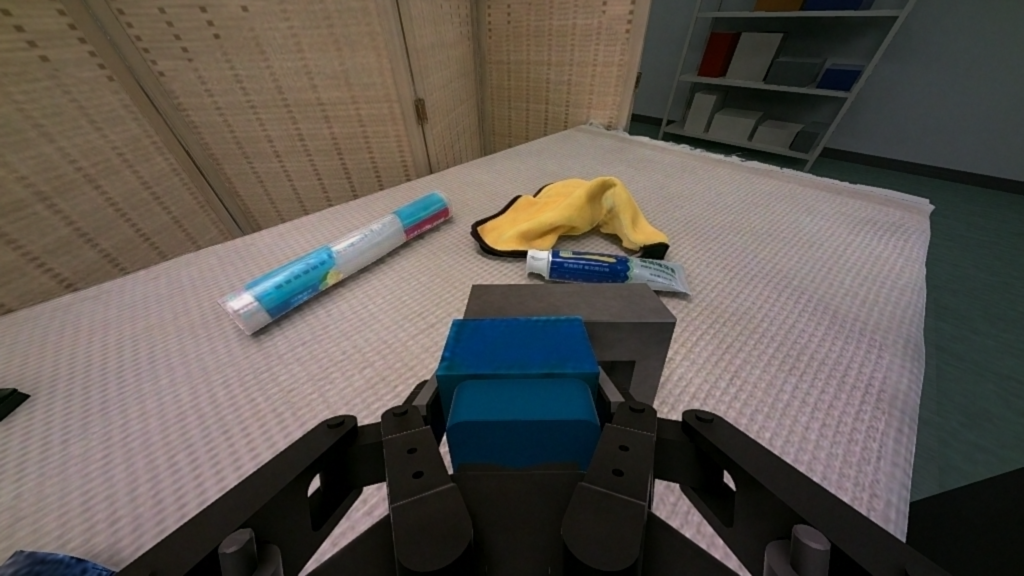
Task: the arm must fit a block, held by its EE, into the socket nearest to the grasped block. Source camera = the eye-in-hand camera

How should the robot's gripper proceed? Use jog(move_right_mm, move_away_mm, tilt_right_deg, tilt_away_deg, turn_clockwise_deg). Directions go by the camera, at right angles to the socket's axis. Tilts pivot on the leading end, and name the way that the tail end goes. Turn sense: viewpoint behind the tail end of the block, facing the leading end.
jog(27.4, 36.0, 0, -1, 1)
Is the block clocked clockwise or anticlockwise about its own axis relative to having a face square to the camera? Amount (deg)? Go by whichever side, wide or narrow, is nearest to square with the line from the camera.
Anticlockwise, 1°
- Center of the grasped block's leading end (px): (518, 367)
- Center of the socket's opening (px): (571, 404)
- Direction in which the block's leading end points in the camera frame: [0.01, -0.47, 0.88]
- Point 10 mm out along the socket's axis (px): (574, 418)
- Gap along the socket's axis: 4 mm
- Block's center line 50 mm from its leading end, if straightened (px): (519, 455)
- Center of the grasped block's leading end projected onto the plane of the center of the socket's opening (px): (518, 362)
